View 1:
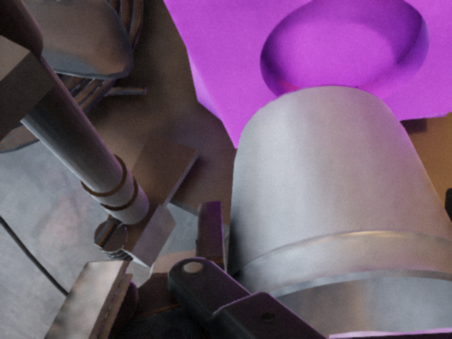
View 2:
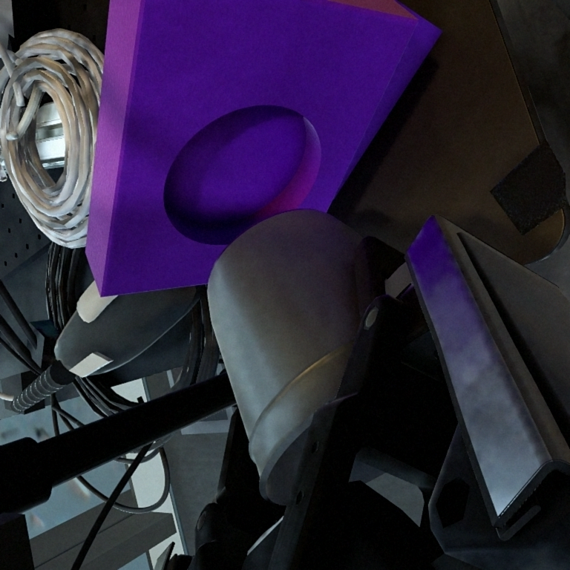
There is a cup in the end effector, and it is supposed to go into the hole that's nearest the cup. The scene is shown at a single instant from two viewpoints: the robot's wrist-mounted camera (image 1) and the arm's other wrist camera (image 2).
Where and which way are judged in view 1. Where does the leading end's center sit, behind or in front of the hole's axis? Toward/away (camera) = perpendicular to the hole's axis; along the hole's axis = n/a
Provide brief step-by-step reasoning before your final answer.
View 1: leading end at (315,136), hole at (342,59)
View 2: leading end at (278,268), hole at (246,182)
Let g be the gap along the axis, d the offset away from view 1's camera, and s the offset to the right in view 1
s ≈ -14.3 mm
In view 1 it looks 25.7 mm out along the axis: 0.72 g + 0.69 d + 0.03 s = 25.7
In view 2 it looks -7.5 mm across the axis (right is positive): 0.73 d + 0.69 s = -7.5
Solving: g = 33.2 mm, d = 3.2 mm
Answer: Behind
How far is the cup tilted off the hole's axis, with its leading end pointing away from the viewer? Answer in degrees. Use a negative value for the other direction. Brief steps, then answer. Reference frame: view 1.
Leading end at (315,136)
50 mm back along its center line: (339,259)
If it were straight, that would be at (329,262)
The difference has a component of 2.2 px toward the viewer
At about 1.22 px/mm, that's 2.2 / 1.22 = 1.8 mm
Its back end leans asin(1.8 / 50) = 2° that way, so its leading end points away from the viewer
Answer: 2
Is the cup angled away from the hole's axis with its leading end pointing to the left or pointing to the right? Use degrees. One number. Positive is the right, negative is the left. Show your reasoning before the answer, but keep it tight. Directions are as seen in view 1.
Leading end at (315,136)
50 mm back along its center line: (339,259)
If it were straight, that would be at (329,262)
The difference has a component of 9.6 px to the right
At about 3.2 px/mm, that's 9.6 / 3.2 = 3.0 mm
Its back end leans asin(3.0 / 50) = 3° that way, so its leading end points to the left
Answer: -3
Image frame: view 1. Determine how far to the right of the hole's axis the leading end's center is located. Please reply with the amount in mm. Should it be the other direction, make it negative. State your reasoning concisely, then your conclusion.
Leading end at (315,136), hole at (342,59)
Gap along the axis ≈ 33.2 mm
Pushed straight in, it lands at (307,71)
Its miss has a component of 36.3 px to the left
Scale that way ≈ 2.54 px/mm
Offset = 36.3 / 2.54 = 14.3 mm
Answer: -14.3
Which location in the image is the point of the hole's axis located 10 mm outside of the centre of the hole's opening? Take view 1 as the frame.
(345,78)
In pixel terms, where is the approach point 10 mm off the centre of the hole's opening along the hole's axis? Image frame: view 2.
(256,198)
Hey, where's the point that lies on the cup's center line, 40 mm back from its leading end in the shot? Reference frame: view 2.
(329,349)
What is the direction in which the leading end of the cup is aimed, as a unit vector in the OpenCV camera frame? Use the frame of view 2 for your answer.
[-0.43, -0.68, 0.59]
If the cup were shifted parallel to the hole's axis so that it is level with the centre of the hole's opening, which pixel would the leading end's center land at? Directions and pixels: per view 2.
(242,210)
